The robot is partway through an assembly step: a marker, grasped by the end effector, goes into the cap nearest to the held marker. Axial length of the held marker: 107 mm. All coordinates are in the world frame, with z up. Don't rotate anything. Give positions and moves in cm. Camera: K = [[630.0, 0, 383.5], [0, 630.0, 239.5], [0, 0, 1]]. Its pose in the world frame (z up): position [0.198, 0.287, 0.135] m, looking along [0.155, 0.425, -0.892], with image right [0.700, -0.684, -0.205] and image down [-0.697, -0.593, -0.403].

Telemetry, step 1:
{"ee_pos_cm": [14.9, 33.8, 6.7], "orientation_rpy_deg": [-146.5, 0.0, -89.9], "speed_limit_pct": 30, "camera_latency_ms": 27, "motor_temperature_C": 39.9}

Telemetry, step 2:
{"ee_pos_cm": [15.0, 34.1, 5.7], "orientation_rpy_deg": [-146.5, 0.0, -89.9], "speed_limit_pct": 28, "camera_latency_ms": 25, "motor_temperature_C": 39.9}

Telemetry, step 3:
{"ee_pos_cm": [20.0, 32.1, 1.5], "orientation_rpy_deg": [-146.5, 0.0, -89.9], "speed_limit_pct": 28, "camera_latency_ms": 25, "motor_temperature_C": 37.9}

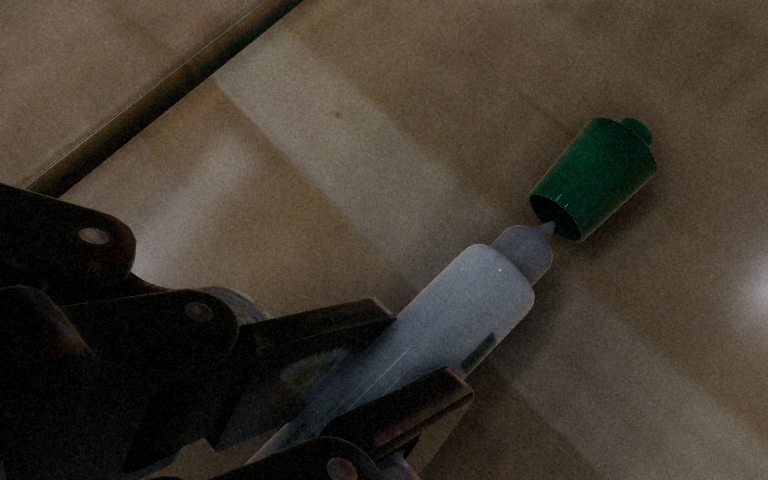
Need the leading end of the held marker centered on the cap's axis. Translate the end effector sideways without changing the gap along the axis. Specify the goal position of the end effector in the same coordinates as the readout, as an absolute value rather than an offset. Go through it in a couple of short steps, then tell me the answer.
Now at [20.0, 32.1, 1.5]
Move by [0.0, 0.2, -0.4]
x: 20.0 + 0.0 = 20.0
y: 32.1 + 0.2 = 32.3
z: 1.5 - 0.4 = 1.1
=> [20.0, 32.3, 1.1]
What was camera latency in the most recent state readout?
25 ms
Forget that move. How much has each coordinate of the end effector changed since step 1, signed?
[5.1, -1.7, -5.2]
